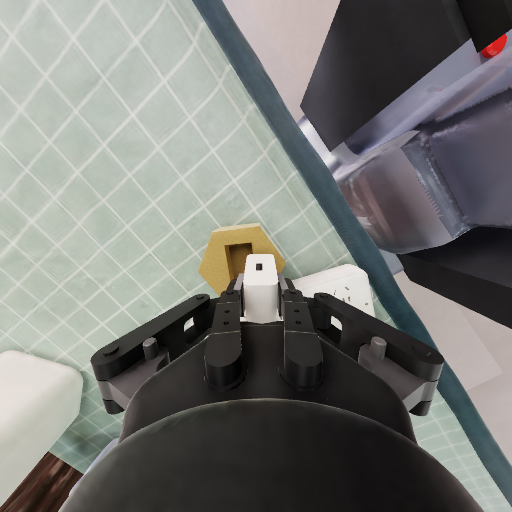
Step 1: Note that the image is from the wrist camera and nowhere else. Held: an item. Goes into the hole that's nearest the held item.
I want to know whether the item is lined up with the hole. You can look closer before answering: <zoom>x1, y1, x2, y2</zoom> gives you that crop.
<zoom>200, 200, 320, 320</zoom>
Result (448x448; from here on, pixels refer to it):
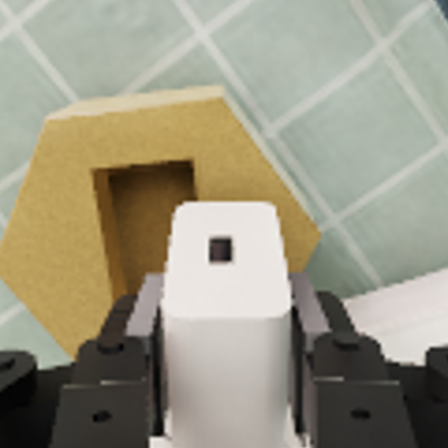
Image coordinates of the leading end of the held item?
[226, 281]
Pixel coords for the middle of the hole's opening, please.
[154, 252]
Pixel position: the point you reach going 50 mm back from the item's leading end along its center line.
[228, 414]
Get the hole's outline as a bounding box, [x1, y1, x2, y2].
[90, 158, 213, 339]
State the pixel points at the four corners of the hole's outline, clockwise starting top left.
[90, 169], [192, 158], [213, 330], [119, 339]
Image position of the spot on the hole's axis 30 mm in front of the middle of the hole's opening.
[140, 294]
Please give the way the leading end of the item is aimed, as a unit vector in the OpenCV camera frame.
[0.02, -0.45, 0.89]
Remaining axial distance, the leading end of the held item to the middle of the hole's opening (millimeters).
Unclear from this far: probably 0 to 14 mm. A closer look would settle it.
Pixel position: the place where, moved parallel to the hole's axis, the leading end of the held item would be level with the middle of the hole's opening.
[226, 272]
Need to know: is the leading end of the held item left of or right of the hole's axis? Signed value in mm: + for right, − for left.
+21
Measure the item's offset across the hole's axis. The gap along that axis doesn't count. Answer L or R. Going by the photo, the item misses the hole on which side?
R
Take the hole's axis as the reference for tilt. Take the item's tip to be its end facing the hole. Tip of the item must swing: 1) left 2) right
2
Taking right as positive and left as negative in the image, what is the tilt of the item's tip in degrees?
-2°
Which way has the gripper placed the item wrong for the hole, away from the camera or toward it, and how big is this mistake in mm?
Away from the camera, 3 mm.
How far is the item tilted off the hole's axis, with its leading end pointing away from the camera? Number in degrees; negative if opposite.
-11
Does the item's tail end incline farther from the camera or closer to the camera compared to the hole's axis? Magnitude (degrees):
farther, 11°
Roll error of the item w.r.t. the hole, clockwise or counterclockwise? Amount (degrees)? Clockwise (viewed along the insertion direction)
clockwise, 5°
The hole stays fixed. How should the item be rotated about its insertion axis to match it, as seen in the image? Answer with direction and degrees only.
counterclockwise 5 degrees
